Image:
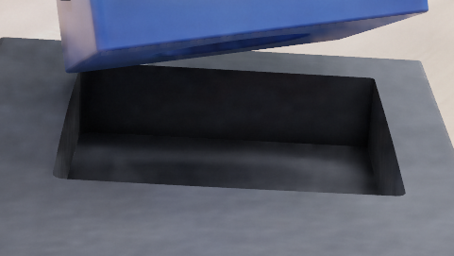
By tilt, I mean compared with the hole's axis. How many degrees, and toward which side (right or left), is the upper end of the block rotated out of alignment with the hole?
11.5° to the left

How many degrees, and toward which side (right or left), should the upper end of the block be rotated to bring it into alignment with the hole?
11.5° to the right

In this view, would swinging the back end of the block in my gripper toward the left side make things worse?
Yes

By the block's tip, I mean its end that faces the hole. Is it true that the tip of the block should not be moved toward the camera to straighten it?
Yes
